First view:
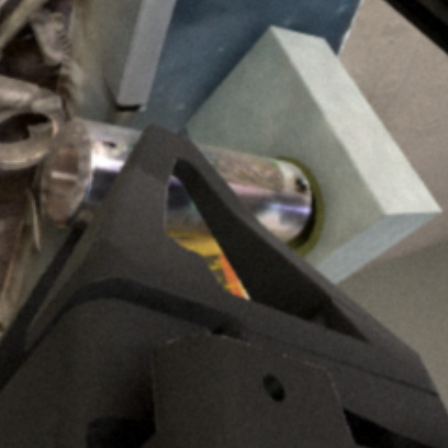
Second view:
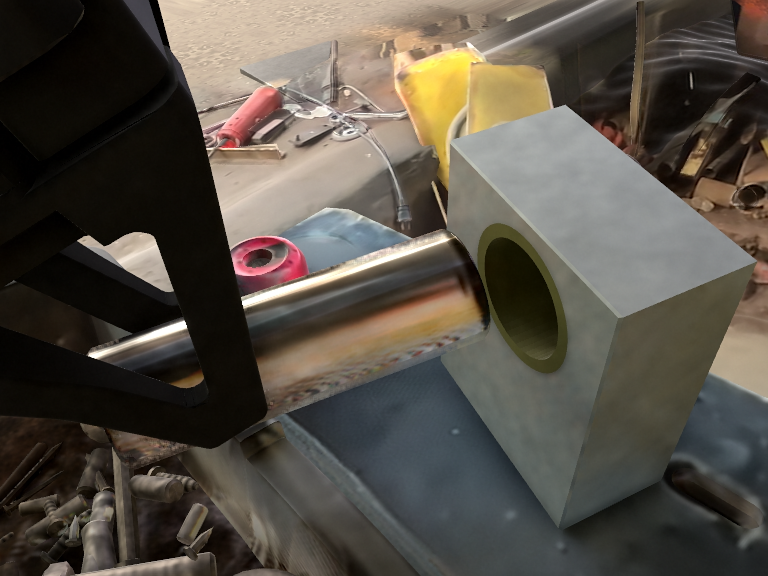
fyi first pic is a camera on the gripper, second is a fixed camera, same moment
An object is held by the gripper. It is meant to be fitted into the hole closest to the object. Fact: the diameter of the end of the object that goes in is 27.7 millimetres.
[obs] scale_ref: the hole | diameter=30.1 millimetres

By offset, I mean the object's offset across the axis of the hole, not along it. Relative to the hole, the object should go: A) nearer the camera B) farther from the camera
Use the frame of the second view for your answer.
A
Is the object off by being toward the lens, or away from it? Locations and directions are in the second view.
Away from the lens, 3 mm.
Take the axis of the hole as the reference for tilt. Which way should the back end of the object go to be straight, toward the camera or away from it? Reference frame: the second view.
Toward the camera, by 6°.
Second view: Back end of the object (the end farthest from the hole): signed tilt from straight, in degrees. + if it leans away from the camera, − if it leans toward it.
6°
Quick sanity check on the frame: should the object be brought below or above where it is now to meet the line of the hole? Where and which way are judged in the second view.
Below
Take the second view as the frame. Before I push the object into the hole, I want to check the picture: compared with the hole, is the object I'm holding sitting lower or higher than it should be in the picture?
higher
